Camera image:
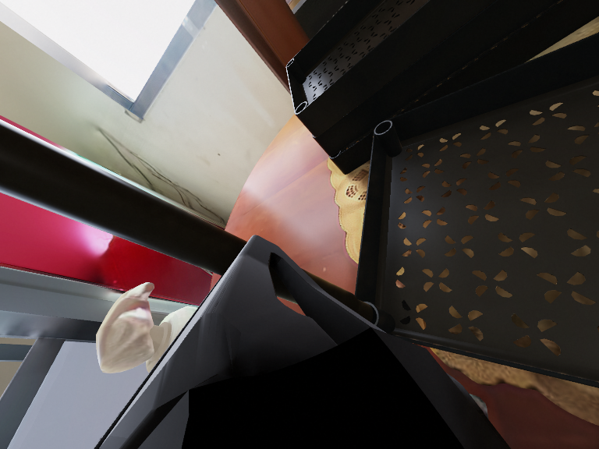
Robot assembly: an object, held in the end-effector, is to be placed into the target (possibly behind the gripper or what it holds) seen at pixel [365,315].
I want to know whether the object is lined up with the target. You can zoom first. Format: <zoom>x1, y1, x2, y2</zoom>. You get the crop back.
<zoom>310, 270, 410, 370</zoom>
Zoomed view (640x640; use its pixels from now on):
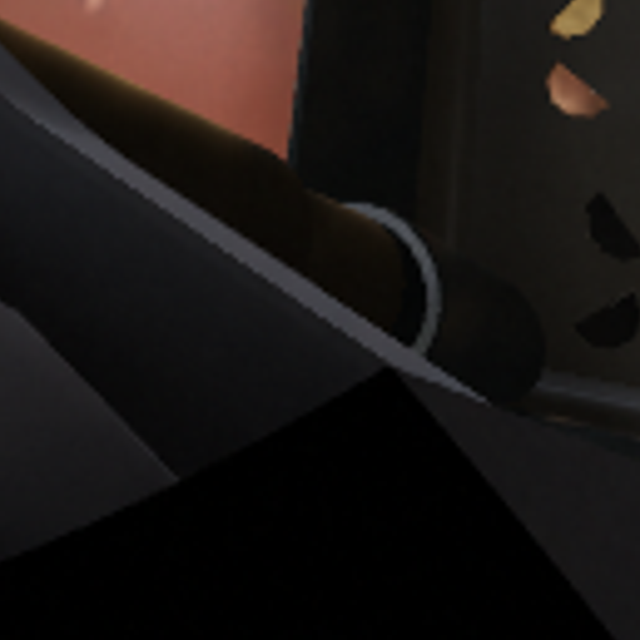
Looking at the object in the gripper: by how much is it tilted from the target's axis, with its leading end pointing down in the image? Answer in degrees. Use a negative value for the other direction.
1
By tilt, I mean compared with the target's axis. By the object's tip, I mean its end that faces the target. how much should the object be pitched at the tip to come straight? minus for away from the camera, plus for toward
-12°
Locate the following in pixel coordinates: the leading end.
[346, 284]
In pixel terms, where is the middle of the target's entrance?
[354, 292]
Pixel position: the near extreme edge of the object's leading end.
[405, 307]
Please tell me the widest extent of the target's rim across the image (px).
153 px
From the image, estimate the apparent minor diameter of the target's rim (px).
133 px
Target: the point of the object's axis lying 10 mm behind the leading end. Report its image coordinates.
[285, 257]
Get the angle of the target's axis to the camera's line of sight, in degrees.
24°
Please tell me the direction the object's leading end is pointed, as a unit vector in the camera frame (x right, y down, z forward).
[0.74, 0.47, 0.49]
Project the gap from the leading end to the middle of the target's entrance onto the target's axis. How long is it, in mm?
2 mm
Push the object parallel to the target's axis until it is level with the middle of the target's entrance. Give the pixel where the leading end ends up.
[354, 287]
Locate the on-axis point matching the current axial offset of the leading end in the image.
[346, 289]
